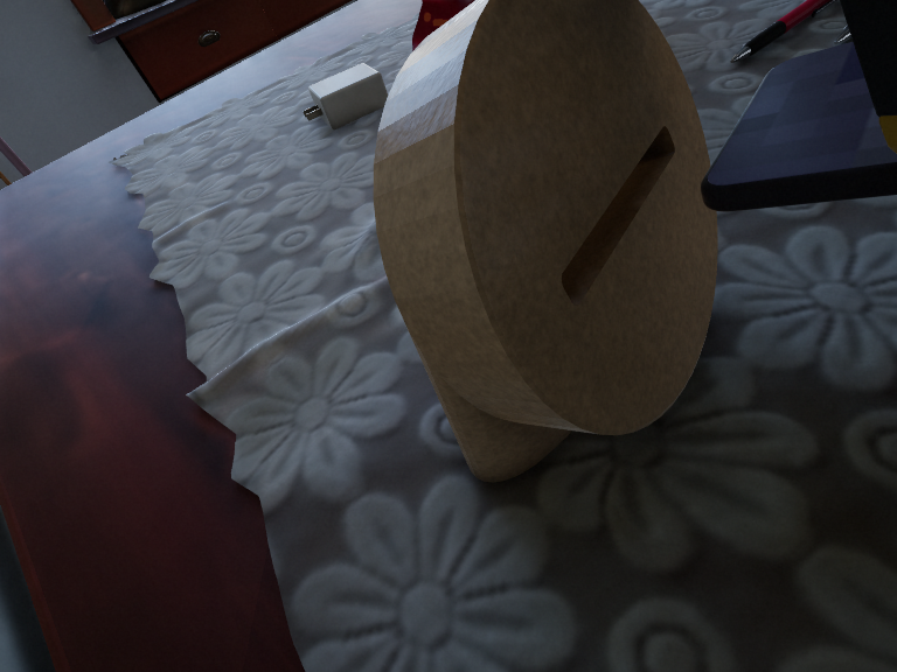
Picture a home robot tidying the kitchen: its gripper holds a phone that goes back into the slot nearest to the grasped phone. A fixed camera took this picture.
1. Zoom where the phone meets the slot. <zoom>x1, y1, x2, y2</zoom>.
<zoom>447, 0, 897, 450</zoom>
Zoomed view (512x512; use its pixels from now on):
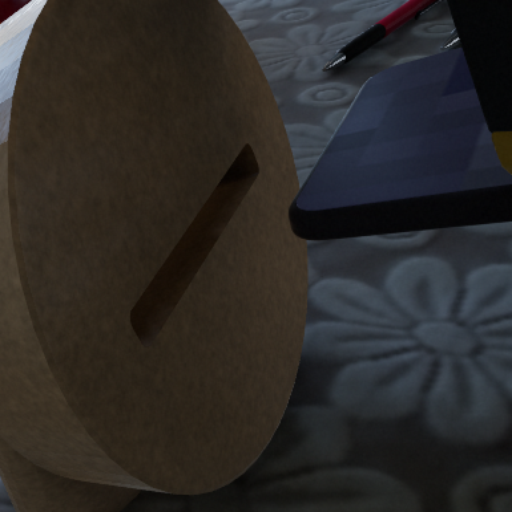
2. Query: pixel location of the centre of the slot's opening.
(203, 233)
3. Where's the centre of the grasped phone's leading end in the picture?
(329, 148)
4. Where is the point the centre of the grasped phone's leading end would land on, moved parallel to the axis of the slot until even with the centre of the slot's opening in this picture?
(238, 176)
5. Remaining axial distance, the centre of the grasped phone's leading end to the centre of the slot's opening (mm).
23.5 mm
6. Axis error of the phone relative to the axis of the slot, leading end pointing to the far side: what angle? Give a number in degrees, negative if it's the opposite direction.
-1
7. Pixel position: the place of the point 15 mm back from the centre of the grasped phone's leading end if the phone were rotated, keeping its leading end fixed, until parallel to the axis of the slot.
(400, 127)
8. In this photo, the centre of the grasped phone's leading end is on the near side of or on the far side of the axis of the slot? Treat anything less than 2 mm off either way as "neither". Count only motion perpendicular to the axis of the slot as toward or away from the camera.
Far side
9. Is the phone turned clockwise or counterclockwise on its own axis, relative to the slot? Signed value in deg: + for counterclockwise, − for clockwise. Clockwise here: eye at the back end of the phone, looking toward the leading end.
-1
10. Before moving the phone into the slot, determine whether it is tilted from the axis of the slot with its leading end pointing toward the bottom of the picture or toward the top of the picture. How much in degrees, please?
6° up
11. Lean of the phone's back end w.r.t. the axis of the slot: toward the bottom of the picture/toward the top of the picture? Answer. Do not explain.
Down
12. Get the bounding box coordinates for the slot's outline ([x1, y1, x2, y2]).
[132, 143, 257, 347]
